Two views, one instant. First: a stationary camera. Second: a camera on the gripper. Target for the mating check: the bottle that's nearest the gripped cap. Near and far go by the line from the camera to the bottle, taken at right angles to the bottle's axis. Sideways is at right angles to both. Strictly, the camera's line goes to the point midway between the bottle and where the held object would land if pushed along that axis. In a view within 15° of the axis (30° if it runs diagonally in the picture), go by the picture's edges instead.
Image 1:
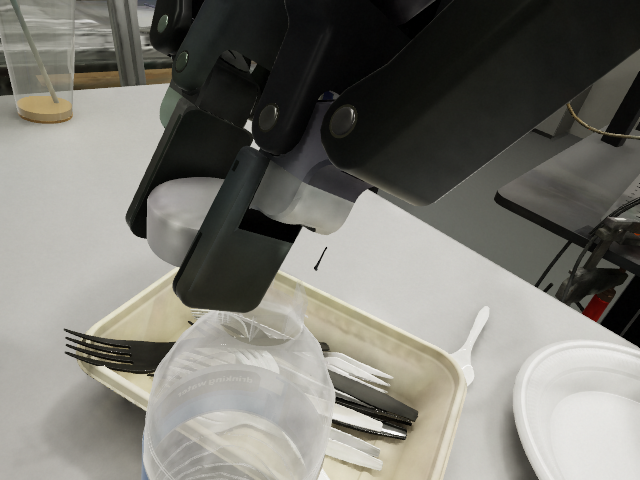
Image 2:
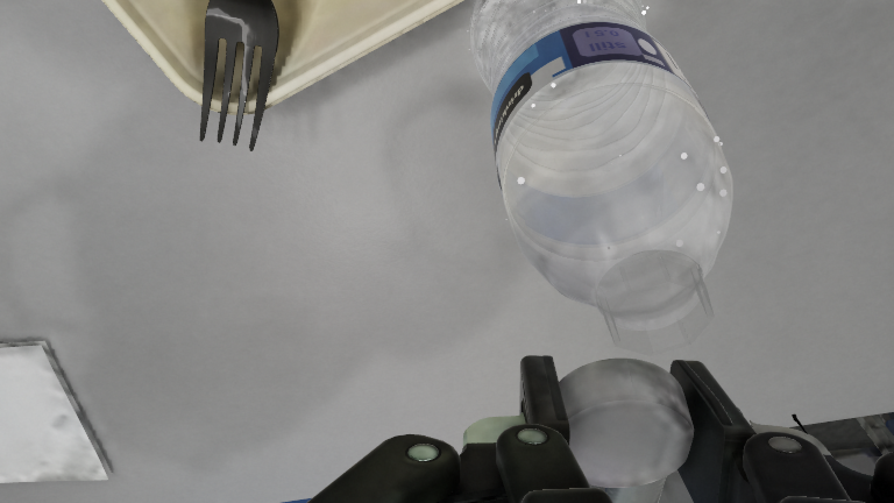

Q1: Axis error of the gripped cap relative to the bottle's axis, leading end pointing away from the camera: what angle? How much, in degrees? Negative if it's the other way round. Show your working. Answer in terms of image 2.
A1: Leading end at (614, 403)
10 mm back along its center line: (621, 440)
If it were straight, that would be at (624, 440)
The difference has a component of 1.0 px closer to the camera
At about 2.94 px/mm, that's 1.0 / 2.94 = 0.3 mm
Its back end leans asin(0.3 / 10) = 2° that way, so its leading end points farther from the camera
So: 2
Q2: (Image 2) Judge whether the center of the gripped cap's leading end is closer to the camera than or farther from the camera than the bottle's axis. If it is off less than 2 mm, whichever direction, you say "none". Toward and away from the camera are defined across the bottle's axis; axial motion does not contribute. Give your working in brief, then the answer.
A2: Image 2: leading end at (614, 403), bottle at (659, 318)
Image 1: leading end at (207, 241), bottle at (266, 290)
Let g be the gap along the axis, d the offset away from image 2's camera, and s the offset to the right in image 2
s ≈ -14.7 mm
In image 2 it looks 14.6 mm out along the axis: 0.72 g + 0.69 d + 0.04 s = 14.6
In image 1 it looks 9.6 mm out along the axis: 0.77 g - 0.54 d - 0.34 s = 9.6
Solving: g = 12.4 mm, d = 9.1 mm
So: Farther
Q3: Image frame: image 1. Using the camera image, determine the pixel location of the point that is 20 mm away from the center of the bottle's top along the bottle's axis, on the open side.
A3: (277, 230)
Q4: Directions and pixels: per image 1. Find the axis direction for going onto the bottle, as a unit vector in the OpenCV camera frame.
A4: [-0.21, 0.82, 0.54]
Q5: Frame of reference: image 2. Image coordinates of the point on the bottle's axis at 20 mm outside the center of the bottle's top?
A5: (684, 387)
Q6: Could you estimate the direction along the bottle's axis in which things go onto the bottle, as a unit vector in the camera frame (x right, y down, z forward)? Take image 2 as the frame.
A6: [-0.02, -0.62, 0.79]
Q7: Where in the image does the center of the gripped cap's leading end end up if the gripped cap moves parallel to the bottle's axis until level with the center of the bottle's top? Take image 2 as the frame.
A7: (603, 361)
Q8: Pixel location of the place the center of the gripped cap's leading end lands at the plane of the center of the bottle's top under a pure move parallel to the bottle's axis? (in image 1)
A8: (203, 278)
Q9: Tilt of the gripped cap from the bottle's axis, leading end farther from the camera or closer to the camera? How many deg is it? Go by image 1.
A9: Closer, 3 degrees
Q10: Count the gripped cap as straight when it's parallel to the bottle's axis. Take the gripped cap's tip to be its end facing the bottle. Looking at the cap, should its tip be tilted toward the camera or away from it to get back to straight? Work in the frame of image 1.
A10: away
